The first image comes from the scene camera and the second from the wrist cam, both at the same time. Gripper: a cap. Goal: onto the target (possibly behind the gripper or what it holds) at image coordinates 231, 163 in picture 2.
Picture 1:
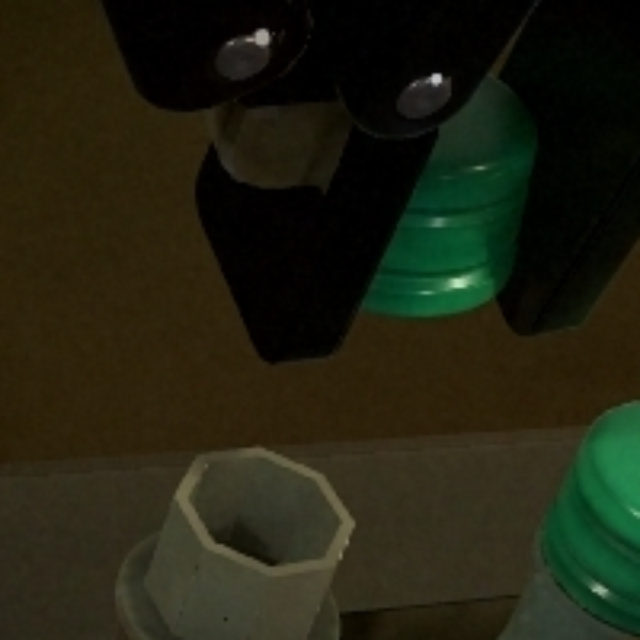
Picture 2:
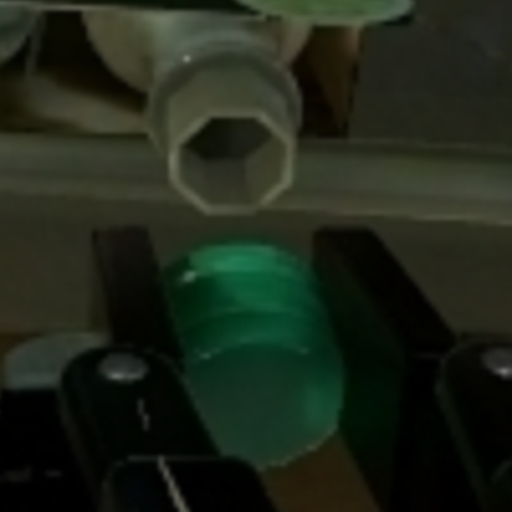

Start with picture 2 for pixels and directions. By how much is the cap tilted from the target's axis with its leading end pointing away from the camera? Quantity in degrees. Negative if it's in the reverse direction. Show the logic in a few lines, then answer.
If it were straight, the cap would be seen about 38° from end-on
It's seen about 48° from end-on
Its back end leans 48 - 38 = 10° away from the camera, so its leading end points towards the camera
=> -10
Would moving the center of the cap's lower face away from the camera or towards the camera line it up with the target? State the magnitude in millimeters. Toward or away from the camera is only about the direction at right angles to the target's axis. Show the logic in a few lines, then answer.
Picture 2: leading end at (226, 310), target at (231, 163)
Picture 1: leading end at (387, 251), target at (266, 509)
Let g be the gap along the axis, d the offset away from picture 2's camera, and s the offset to the right in picture 2
s ≈ -4.0 mm
In picture 2 it looks 19.0 mm out along the axis: 0.53 g + 0.85 d + 0.02 s = 19.0
In picture 1 it looks 28.8 mm out along the axis: 0.75 g + 0.42 d - 0.51 s = 28.8
Solving: g = 35.5 mm, d = 0.3 mm
=> Towards, 0.3 mm
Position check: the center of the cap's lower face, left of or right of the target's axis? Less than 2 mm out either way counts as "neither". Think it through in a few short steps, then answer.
Leading end at (226, 310), target at (231, 163)
Gap along the axis ≈ 35.4 mm
Pushed straight on, it lands at (206, 169)
Its miss has a component of 26.0 px left
Scale that way ≈ 6.43 px/mm
Offset = 26.0 / 6.43 = 4.0 mm
=> Left
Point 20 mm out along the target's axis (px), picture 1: (317, 374)
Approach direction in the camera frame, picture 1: [-0.31, 0.71, 0.63]
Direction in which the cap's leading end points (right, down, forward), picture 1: [-0.18, 0.79, 0.58]
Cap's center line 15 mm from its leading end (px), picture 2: (245, 399)
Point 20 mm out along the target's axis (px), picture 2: (245, 236)
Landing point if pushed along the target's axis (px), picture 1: (292, 497)
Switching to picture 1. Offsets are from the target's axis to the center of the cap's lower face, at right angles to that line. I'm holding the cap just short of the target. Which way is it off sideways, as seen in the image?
Right.
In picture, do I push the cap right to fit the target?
No
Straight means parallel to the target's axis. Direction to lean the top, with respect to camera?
Toward the camera.
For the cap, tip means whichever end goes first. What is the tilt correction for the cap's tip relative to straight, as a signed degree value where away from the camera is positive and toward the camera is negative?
+4°
